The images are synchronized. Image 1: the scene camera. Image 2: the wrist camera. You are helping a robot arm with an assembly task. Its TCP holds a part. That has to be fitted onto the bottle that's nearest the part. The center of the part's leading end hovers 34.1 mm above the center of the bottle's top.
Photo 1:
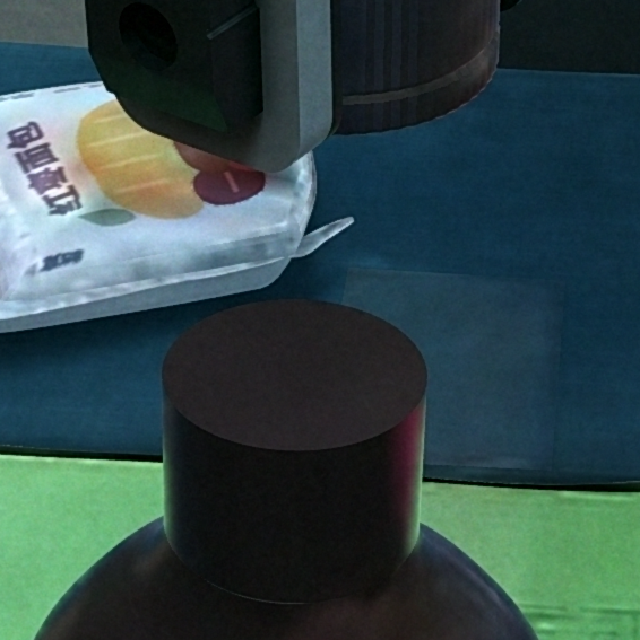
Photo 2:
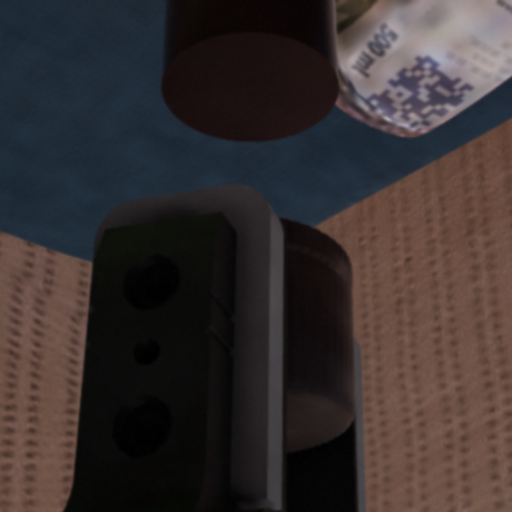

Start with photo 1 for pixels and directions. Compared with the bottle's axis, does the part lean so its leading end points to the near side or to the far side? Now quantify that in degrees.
Far side, 1°

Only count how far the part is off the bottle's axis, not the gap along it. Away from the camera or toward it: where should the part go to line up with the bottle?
Toward it

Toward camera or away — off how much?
5.2 mm away from the camera.

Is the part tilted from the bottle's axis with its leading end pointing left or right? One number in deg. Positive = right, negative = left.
0
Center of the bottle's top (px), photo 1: (294,371)
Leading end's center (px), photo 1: (331,57)
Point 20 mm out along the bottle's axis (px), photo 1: (295,207)
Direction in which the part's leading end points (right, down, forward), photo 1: [0.00, 0.81, 0.59]
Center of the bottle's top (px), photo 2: (250,92)
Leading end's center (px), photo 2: (233,268)
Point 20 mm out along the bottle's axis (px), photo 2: (249,202)
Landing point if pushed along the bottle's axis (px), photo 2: (236,68)
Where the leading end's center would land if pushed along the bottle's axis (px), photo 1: (328,343)

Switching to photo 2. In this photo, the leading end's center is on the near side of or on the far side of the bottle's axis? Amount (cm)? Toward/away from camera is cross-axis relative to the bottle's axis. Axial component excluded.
Near side, 0.59 cm
